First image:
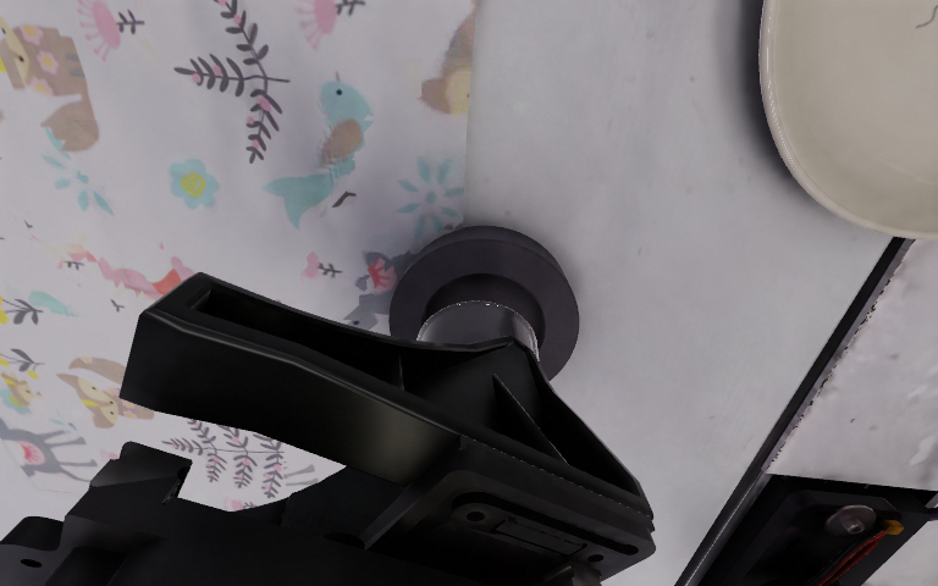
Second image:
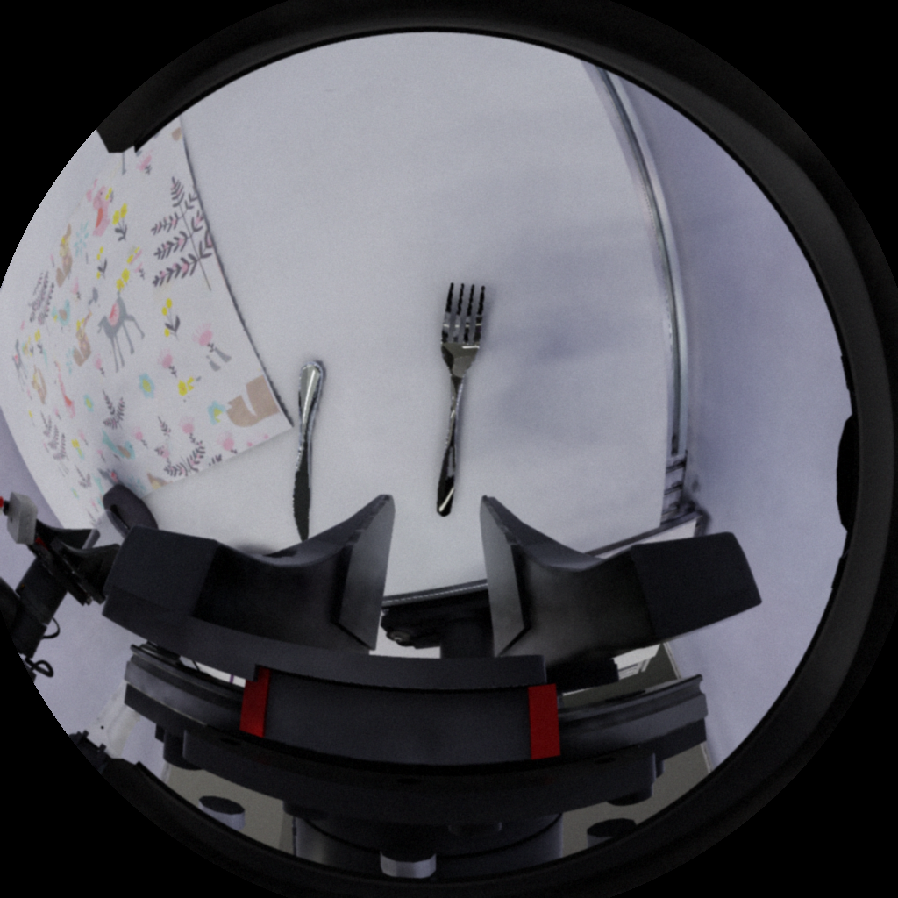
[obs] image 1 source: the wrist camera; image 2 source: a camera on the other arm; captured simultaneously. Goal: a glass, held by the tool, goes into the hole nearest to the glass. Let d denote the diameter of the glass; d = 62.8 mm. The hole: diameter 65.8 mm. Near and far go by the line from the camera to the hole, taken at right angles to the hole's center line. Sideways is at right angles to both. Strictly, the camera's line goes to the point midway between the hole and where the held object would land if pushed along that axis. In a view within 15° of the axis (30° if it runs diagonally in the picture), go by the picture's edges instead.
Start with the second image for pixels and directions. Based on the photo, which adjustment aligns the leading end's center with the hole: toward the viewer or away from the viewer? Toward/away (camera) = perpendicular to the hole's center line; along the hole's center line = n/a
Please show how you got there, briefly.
The second image: leading end at (119,526), hole at (125,523)
The first image: leading end at (476,349), hole at (482,330)
Let g be the gap along the axis, d the offset away from the second image's camera, and s the offset downward in the second image
s ≈ -3.5 mm
In the second image it looks 9.2 mm out along the axis: 0.93 g + 0.37 d = 9.2
In the first image it looks 10.1 mm out along the axis: 0.52 g + 0.85 d - 0.07 s = 10.1
Solving: g = 7.0 mm, d = 7.3 mm
So: toward

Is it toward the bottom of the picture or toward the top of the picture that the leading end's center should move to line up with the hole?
down

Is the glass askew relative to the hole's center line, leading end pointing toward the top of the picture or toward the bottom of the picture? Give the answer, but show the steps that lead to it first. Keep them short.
Leading end at (119,526)
30 mm back along its center line: (107,541)
If it were straight, that would be at (107,540)
The difference has a component of 0.7 px toward the bottom of the picture
At about 0.72 px/mm, that's 0.7 / 0.72 = 1.0 mm
Its tail end leans asin(1.0 / 30) = 2° that way, so its leading end points toward the top of the picture
So: up

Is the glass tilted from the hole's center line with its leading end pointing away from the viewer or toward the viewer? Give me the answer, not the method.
toward

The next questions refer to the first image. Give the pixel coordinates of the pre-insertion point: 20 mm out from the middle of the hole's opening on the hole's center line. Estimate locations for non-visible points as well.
(481,352)

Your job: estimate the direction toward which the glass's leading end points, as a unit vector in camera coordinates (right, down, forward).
[0.02, -0.54, 0.84]

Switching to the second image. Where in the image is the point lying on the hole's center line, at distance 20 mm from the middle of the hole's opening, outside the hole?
(117,533)

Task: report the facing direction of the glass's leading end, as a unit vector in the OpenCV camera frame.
[0.10, -0.56, 0.82]

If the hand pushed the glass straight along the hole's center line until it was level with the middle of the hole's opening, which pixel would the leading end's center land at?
(122,523)

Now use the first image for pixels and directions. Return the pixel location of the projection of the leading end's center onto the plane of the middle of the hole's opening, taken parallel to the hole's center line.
(476,342)

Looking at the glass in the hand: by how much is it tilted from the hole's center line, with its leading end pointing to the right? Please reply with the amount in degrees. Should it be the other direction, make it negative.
-2

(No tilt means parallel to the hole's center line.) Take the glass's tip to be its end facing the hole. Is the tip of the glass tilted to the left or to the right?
The tip is tilted to the left.
